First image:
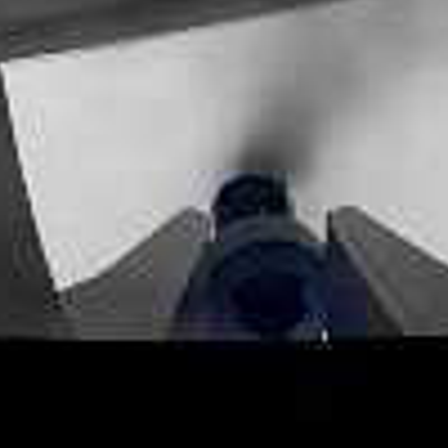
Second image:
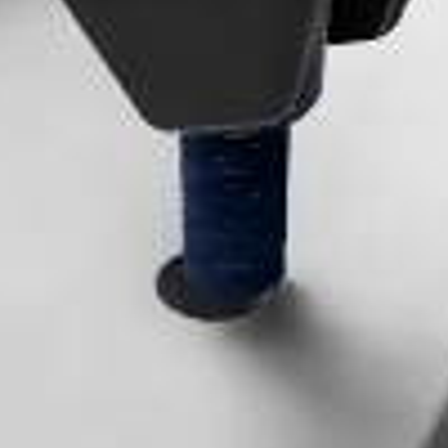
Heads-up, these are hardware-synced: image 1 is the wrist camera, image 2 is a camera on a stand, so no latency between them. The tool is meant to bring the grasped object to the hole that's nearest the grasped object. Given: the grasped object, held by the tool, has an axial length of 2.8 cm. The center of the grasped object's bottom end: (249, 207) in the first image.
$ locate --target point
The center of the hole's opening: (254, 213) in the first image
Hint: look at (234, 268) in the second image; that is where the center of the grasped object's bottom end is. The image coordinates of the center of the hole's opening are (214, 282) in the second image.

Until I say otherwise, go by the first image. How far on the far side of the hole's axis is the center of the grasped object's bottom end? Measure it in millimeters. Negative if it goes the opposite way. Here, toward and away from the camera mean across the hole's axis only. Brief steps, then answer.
The first image: leading end at (249, 207), hole at (254, 213)
The second image: leading end at (234, 268), hole at (214, 282)
Let g be the gap along the axis, d the offset away from the first image's camera, and s the offset to the right in the first image
s ≈ -0.5 mm
In the first image it looks -0.8 mm out along the axis: 0.36 g + 0.93 d = -0.8
In the second image it looks 1.2 mm out along the axis: 0.73 g + 0.32 d - 0.6 s = 1.2
Solving: g = 1.9 mm, d = -1.6 mm
Final answer: -1.6
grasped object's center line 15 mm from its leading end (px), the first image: (259, 254)
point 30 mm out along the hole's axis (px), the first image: (271, 325)
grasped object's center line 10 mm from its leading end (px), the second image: (235, 180)
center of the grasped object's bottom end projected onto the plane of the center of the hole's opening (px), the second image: (234, 284)
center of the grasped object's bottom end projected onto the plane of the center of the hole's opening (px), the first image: (248, 201)
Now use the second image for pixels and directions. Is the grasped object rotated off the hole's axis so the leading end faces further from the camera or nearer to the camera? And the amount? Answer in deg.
2° further
